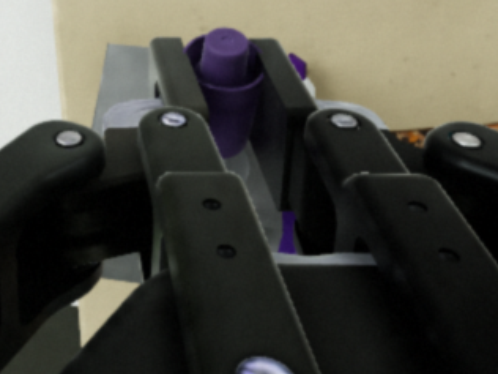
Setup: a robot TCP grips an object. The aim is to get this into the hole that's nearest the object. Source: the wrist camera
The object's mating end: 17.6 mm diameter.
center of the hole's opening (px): (208, 162)
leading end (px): (213, 132)
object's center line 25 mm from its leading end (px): (225, 54)
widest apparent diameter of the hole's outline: 82 px
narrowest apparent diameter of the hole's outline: 65 px
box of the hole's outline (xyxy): [168, 130, 249, 197]
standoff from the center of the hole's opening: 11 mm
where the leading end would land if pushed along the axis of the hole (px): (210, 161)

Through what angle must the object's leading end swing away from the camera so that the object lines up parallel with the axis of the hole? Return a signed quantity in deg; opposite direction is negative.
3
